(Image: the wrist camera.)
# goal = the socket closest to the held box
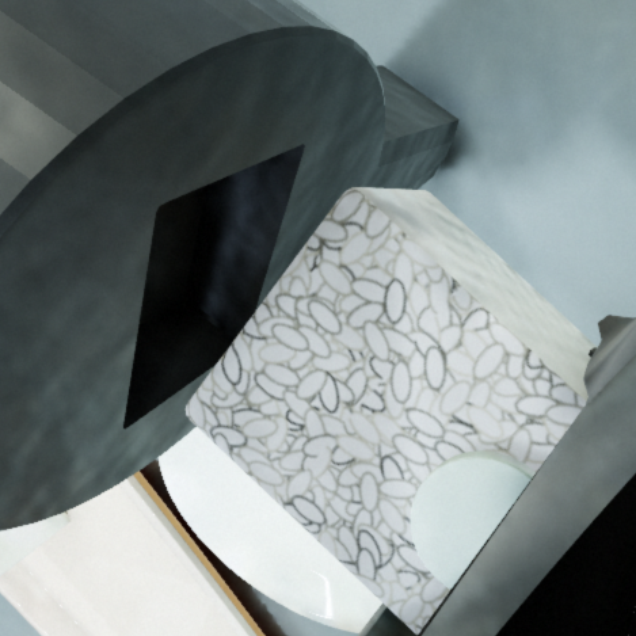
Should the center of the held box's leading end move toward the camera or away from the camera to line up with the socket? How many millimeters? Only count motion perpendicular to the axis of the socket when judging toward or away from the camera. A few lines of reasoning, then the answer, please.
Leading end at [308, 292], socket at [211, 291]
Gap along the axis ≈ 8.8 mm
Pushed straight in, it lands at [253, 253]
Its miss has a component of 7.9 px away from the camera
Scale that way ≈ 3.28 px/mm
Offset = 7.9 / 3.28 = 2.4 mm
Final answer: toward, 2.4 mm

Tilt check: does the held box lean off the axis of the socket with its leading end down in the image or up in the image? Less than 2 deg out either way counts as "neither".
up

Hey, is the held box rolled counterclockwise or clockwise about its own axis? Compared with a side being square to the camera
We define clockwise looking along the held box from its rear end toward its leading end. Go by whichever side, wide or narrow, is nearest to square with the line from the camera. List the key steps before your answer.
Across its leading end, its midline runs from [233, 389] to [391, 183]
Square to the camera, that would run from [199, 396] to [408, 196]
So it's rolled about 27° counterclockwise
Final answer: counterclockwise

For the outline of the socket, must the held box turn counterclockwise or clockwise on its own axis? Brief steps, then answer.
Across its leading end, its midline runs from [233, 389] to [391, 183]
Matched to the socket, that would run from [268, 371] to [359, 190]
So it's rolled about 21° clockwise
Final answer: counterclockwise

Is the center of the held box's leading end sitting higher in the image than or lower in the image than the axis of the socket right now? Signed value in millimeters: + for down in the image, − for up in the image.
-6.9

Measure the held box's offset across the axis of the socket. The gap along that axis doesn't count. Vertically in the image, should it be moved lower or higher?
Lower

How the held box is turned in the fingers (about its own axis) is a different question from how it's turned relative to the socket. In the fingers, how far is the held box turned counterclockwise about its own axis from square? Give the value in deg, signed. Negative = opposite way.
-6

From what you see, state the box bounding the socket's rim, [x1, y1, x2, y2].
[122, 142, 306, 431]

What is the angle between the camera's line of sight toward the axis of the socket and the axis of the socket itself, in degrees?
67 deg

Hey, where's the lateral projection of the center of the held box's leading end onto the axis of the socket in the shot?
[268, 331]

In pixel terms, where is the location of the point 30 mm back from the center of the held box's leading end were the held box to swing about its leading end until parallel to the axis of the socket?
[494, 424]

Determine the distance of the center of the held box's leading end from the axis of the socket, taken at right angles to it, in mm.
7.3 mm
